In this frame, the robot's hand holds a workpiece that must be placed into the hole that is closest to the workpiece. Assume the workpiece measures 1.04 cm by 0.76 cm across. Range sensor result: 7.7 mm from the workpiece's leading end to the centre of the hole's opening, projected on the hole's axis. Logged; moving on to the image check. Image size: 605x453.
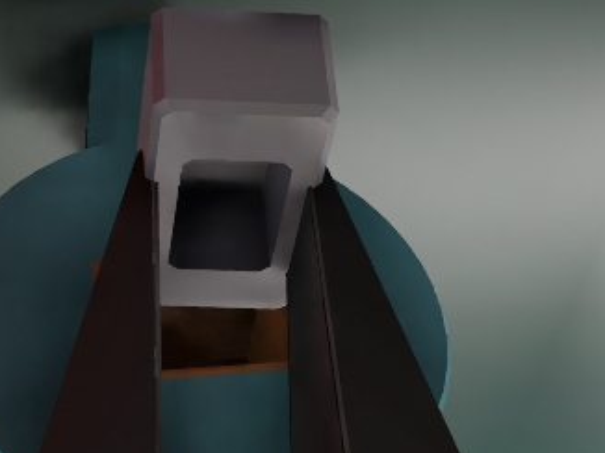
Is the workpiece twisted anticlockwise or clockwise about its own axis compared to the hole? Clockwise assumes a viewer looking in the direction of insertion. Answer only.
clockwise
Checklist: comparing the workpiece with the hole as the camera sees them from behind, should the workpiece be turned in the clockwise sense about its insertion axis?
No
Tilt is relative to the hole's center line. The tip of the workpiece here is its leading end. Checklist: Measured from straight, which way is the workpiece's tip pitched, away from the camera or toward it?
The tip is pitched 4° away from the camera.
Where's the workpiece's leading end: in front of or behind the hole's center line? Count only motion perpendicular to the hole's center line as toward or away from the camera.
in front
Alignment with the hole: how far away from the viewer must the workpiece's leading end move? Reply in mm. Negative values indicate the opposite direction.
2
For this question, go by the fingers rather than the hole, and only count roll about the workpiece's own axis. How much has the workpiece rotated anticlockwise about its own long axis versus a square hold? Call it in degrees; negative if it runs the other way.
1
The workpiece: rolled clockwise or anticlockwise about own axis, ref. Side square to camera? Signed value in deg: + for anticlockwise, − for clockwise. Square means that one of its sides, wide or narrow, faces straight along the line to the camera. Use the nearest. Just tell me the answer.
10
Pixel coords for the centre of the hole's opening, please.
(197, 314)
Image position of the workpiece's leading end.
(208, 263)
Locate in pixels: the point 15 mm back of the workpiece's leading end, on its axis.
(235, 112)
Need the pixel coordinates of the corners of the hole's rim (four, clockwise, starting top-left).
(104, 268), (267, 259), (293, 361), (121, 373)
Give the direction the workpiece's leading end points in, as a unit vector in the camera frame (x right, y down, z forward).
[-0.08, 0.66, 0.75]
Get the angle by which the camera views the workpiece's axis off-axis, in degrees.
37°
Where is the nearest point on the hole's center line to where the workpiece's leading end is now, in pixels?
(209, 241)
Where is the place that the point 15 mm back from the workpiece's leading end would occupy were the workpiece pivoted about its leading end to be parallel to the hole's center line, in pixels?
(236, 98)
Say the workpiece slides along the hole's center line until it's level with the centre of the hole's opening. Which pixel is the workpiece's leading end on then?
(196, 335)
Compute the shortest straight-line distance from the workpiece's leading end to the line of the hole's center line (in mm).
2 mm
